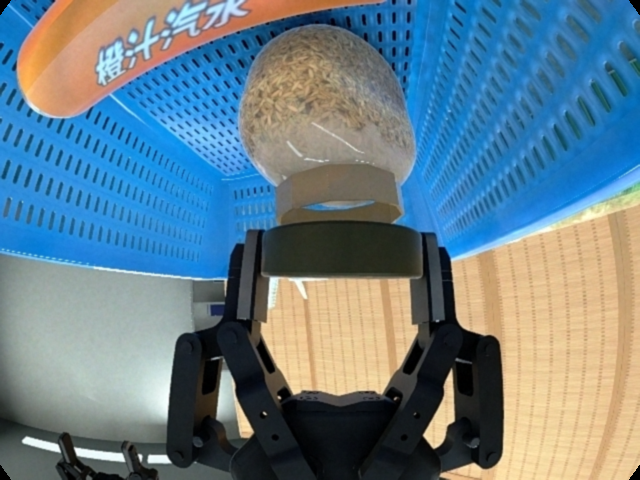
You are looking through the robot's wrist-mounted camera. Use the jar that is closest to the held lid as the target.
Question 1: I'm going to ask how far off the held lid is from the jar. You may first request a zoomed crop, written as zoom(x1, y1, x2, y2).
zoom(180, 60, 450, 330)
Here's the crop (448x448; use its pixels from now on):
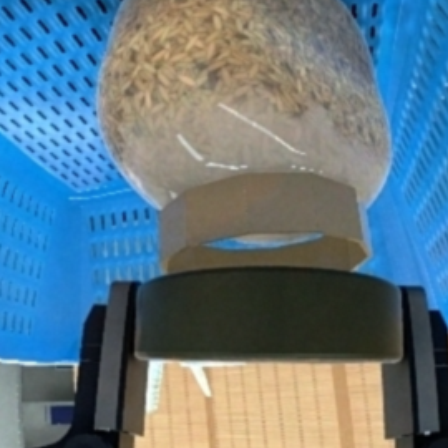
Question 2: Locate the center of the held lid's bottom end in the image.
x=269, y=293
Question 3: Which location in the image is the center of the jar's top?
x=266, y=266
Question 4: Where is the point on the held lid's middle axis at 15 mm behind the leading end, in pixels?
x=268, y=352
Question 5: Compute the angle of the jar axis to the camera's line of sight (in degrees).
75 degrees
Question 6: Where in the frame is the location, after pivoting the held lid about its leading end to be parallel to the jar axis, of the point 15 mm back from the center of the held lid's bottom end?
x=273, y=352
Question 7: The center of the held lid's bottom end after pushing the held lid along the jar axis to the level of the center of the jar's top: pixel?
x=266, y=258
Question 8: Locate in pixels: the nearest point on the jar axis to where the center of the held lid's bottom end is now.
x=268, y=299
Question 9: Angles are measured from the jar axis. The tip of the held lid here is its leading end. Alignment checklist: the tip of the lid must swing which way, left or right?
left
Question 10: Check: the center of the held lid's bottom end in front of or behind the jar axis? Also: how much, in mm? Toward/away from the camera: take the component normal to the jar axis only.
In front, 8.4 mm
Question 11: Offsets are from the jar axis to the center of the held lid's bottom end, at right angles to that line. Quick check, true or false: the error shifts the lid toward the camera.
True
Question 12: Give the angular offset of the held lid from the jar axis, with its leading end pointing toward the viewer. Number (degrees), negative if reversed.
2
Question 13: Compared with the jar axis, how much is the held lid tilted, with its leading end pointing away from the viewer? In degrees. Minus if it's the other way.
-2
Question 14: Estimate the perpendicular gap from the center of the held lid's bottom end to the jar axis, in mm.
8.5 mm
